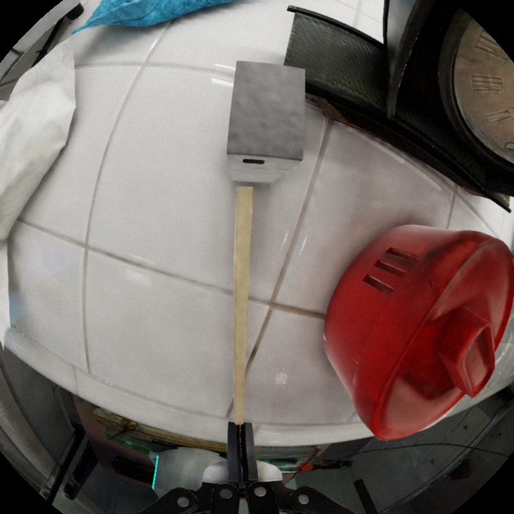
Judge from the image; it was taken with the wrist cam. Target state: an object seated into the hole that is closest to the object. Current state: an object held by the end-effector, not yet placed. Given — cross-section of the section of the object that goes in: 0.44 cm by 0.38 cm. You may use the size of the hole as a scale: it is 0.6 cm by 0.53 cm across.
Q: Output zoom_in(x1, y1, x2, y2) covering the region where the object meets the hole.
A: zoom_in(170, 100, 350, 280)
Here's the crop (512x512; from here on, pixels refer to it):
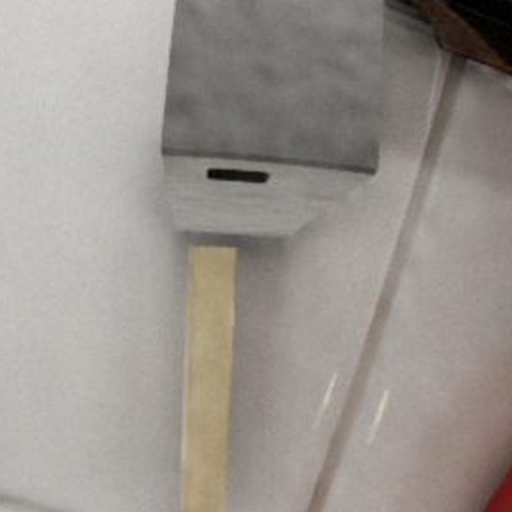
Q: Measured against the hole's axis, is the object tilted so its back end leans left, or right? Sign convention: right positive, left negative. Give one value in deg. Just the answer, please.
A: 1
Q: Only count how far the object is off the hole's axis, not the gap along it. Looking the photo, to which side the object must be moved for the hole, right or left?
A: Right
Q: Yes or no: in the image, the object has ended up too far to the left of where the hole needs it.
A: Yes
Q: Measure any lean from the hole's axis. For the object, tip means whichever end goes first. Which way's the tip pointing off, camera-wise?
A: Toward the camera.
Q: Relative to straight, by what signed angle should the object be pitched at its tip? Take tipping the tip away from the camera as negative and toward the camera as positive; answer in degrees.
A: -7°
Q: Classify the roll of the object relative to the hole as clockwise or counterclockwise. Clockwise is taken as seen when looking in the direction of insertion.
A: clockwise
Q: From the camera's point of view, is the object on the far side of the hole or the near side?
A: The far side
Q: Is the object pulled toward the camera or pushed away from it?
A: pushed
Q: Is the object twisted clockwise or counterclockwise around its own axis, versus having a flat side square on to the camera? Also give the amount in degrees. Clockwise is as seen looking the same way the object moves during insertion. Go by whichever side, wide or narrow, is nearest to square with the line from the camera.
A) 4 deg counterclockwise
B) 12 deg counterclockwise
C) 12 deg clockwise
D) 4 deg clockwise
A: C
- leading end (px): (212, 246)
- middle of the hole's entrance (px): (237, 175)
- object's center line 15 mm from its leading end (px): (206, 392)
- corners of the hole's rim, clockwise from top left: (207, 167), (272, 172), (265, 183), (206, 179)
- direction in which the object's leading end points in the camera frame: [0.06, -0.94, -0.33]
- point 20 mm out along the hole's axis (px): (224, 380)
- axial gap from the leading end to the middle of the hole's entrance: 0.69 cm
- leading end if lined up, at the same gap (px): (233, 245)
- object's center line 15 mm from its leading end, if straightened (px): (203, 395)
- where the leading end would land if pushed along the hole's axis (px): (217, 179)
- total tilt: 7 deg
